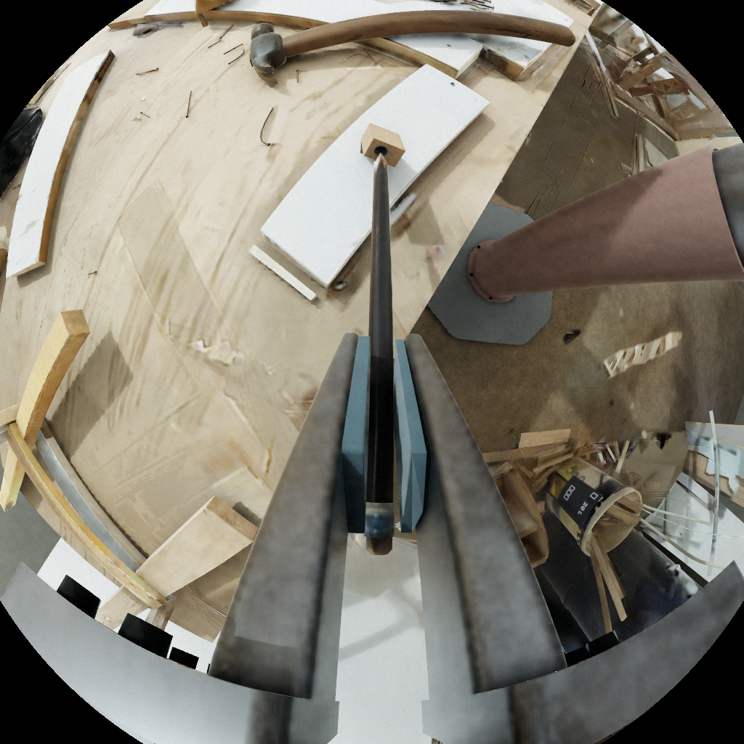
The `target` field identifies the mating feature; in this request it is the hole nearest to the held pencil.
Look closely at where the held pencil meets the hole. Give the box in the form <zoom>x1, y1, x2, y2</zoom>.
<zoom>320, 100, 420, 200</zoom>
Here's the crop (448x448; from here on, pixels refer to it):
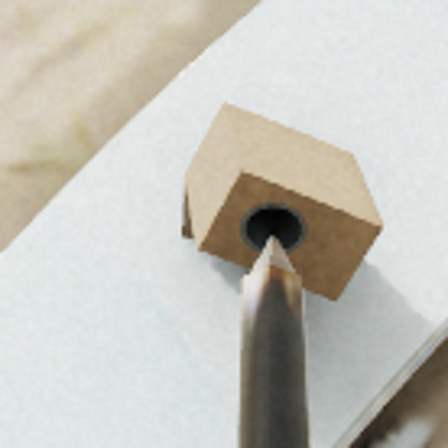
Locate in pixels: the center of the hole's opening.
(273, 229)
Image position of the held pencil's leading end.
(273, 238)
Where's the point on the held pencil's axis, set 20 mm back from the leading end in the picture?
(273, 306)
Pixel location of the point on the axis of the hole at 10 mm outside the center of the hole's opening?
(281, 261)
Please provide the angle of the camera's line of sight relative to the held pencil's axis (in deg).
25
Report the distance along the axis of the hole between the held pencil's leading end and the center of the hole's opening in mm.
1.1 mm
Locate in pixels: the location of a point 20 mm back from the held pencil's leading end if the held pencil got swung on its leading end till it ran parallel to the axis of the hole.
(291, 306)
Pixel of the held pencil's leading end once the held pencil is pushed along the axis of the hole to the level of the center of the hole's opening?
(272, 235)
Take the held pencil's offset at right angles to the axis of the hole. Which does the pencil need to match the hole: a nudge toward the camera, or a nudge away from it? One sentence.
It needs a nudge toward the camera.
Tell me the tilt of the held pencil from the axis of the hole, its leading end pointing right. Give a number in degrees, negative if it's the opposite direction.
6
